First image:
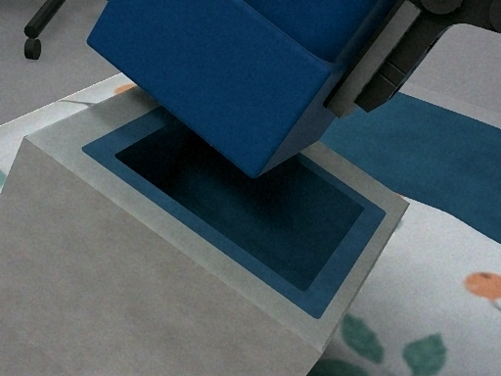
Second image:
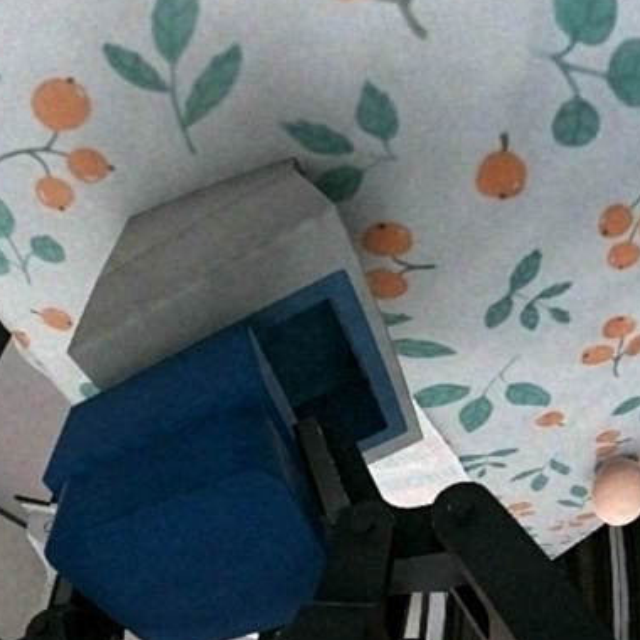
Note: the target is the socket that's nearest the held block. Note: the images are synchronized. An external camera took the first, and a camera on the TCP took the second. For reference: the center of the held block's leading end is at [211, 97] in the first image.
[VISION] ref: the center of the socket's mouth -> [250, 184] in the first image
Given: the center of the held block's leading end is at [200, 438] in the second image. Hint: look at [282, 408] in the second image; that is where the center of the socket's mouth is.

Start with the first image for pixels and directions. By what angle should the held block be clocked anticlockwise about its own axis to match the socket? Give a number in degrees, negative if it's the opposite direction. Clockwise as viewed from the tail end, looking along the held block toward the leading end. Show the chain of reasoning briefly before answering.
Across its leading end, its midline runs from [135, 36] to [289, 159]
Matched to the socket, that would run from [133, 37] to [290, 158]
So it's rolled about 3° clockwise
Answer: 3

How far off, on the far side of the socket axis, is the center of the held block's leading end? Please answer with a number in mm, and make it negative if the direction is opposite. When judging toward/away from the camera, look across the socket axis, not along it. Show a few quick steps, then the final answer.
The first image: leading end at [211, 97], socket at [250, 184]
The second image: leading end at [200, 438], socket at [282, 408]
Let g be the gap along the axis, d the offset away from the first image's camera, and s the offset to the right in the first image
s ≈ -23.8 mm
In the first image it looks 16.9 mm out along the axis: 0.88 g + 0.47 d + 0.03 s = 16.9
In the second image it looks 3.3 mm out along the axis: 0.66 g - 0.68 d - 0.32 s = 3.3
Solving: g = 10.9 mm, d = 17.0 mm
Answer: 17.0

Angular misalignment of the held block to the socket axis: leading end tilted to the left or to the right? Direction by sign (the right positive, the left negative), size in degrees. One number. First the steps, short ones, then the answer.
Leading end at [211, 97]
30 mm back along its center line: [263, 17]
If it were straight, that would be at [254, 15]
The difference has a component of 8.0 px to the right
At about 3.38 px/mm, that's 8.0 / 3.38 = 2.4 mm
Its tail end leans asin(2.4 / 30) = 5° that way, so its leading end points to the left
Answer: -5

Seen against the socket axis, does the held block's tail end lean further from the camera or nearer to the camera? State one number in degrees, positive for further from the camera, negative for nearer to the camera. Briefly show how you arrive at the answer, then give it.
If it were straight, the held block would be seen about 65° from end-on
It's seen about 71° from end-on
Its tail end leans 71 - 65 = 6° further from the camera, so its leading end points nearer to the camera
Answer: 6
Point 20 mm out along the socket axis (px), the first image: [282, 132]
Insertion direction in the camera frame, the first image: [-0.45, 0.75, 0.48]
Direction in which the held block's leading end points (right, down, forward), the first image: [-0.54, 0.75, 0.39]
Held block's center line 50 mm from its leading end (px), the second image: [202, 557]
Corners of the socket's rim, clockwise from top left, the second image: [155, 384], [332, 295], [389, 427], [243, 490]
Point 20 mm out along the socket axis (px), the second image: [292, 448]
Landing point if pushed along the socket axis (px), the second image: [199, 417]
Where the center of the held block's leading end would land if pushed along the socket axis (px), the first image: [196, 124]

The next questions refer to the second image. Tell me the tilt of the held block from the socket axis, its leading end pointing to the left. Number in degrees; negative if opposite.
1
